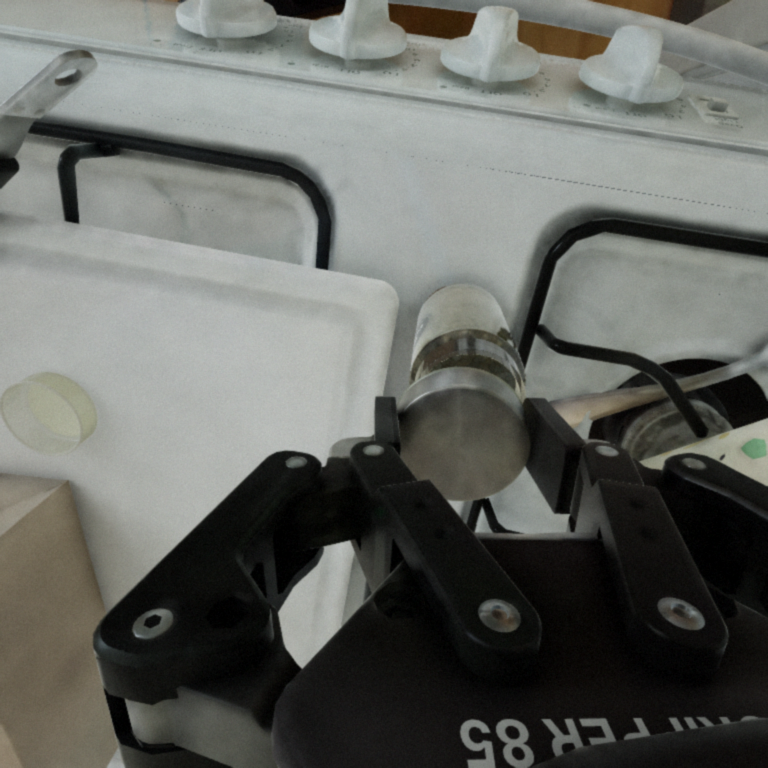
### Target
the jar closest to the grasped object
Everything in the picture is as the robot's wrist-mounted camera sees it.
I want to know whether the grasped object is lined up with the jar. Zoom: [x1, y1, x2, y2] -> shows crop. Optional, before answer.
[330, 320, 600, 590]
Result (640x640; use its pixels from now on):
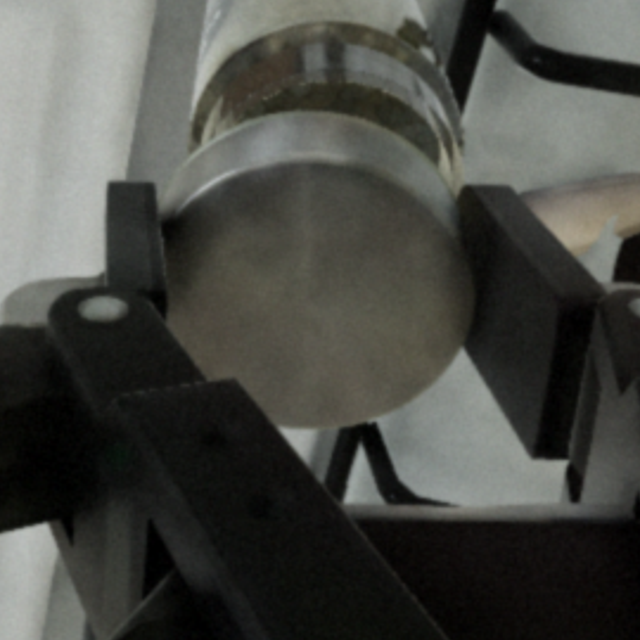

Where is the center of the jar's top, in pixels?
(328, 193)

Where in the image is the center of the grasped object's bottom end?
(304, 250)

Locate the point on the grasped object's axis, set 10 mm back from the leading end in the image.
(306, 288)

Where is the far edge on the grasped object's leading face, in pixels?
(317, 377)

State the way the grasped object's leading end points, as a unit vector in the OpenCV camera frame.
[0.12, -0.44, 0.89]

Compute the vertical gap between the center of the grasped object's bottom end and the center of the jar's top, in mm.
3.7 mm

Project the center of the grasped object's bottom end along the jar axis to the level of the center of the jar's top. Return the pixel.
(303, 238)

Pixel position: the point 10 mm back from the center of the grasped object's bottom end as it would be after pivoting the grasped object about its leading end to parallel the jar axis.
(307, 286)

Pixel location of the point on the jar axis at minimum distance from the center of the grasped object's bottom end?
(330, 205)

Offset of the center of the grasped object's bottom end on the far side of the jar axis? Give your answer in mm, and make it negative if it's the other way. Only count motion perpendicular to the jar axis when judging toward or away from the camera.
7.1

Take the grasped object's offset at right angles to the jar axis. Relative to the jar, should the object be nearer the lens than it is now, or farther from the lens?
Nearer

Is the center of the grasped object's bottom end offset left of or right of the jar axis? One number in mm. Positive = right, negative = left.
-4.3

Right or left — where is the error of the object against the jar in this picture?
Left
